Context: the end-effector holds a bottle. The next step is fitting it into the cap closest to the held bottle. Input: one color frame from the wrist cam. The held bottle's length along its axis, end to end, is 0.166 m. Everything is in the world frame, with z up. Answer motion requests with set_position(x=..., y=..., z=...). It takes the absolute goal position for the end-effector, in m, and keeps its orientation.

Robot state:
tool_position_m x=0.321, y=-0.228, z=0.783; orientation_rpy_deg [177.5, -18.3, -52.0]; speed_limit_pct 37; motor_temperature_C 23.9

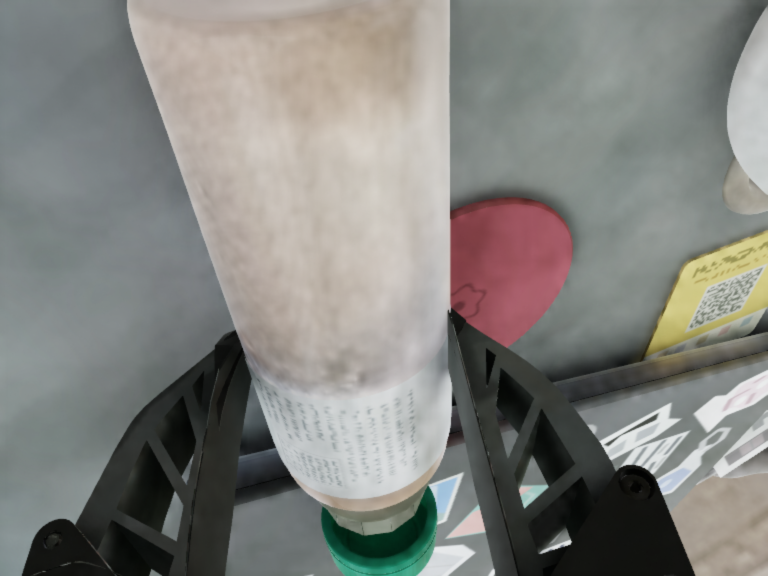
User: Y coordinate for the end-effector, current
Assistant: -0.228 m
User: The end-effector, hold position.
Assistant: set_position(x=0.321, y=-0.228, z=0.783)
